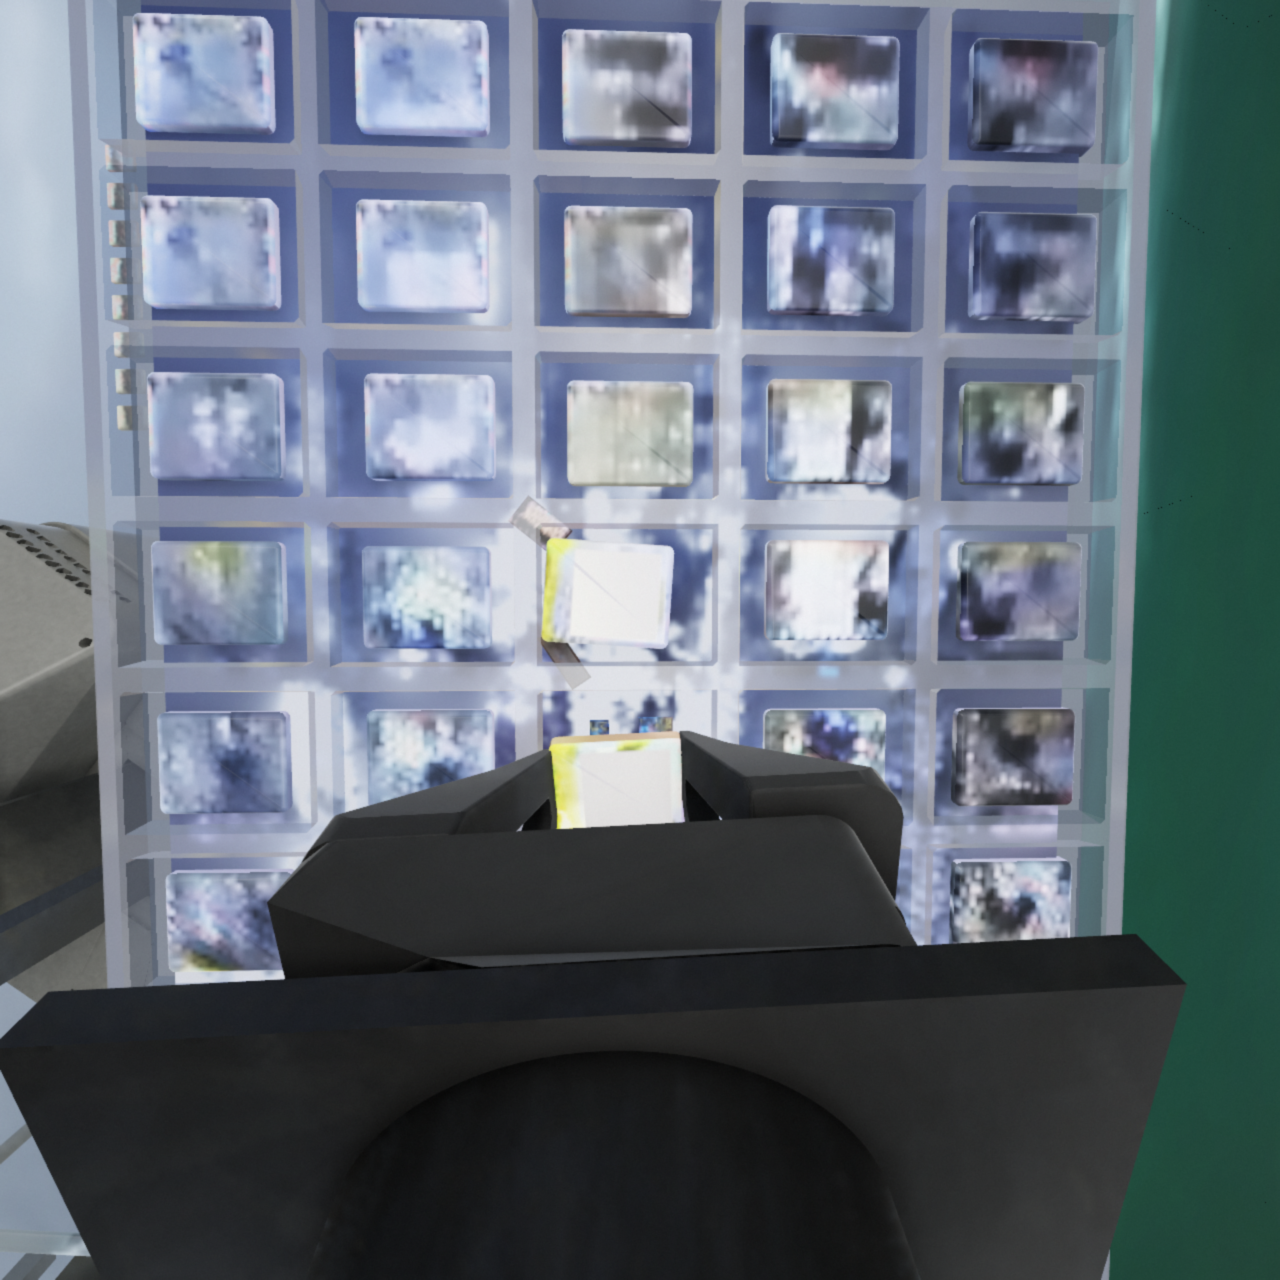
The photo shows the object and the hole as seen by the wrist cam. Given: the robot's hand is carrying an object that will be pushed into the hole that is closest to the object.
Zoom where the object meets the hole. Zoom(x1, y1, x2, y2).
zoom(420, 560, 810, 950)
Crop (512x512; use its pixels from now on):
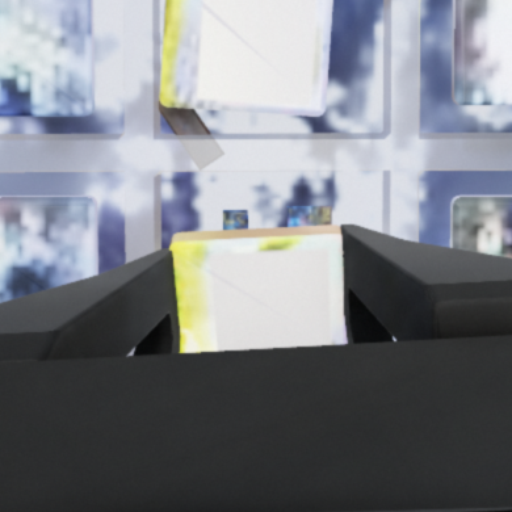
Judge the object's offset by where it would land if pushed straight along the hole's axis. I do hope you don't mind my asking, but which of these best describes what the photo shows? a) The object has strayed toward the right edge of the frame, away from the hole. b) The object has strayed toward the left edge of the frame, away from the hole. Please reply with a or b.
b
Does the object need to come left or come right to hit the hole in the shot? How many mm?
Right, 2.4 mm
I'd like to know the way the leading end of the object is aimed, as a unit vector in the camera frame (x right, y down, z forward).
[-0.03, -0.32, 0.95]
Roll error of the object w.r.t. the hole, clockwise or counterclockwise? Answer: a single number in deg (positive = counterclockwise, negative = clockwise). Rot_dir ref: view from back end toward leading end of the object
3
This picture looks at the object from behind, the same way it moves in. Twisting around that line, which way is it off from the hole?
Counterclockwise.
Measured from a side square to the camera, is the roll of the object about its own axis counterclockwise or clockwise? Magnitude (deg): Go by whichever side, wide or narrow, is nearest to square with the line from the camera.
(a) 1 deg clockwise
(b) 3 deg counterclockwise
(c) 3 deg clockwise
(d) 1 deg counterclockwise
b
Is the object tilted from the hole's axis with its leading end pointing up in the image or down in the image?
Up
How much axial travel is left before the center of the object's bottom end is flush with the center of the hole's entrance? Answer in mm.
Hard to tell when looking along the axis: probably 0 to 12 mm. A side view would help.
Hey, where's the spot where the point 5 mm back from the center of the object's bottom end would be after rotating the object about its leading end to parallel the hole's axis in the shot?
[260, 295]
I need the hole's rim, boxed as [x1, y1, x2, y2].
[153, 169, 391, 355]
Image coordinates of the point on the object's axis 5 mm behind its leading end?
[260, 302]
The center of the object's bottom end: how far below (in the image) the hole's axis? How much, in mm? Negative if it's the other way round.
4.0
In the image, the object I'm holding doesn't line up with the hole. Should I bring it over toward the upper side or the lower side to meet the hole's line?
upper
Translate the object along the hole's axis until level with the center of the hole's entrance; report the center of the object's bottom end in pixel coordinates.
[260, 282]
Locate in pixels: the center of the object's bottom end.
[260, 288]
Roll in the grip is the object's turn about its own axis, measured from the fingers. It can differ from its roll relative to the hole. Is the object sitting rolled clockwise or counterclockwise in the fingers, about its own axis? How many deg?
0 deg
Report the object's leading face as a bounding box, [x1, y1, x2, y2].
[170, 222, 345, 351]
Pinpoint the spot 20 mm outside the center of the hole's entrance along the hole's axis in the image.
[274, 289]
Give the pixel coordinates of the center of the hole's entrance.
[272, 262]
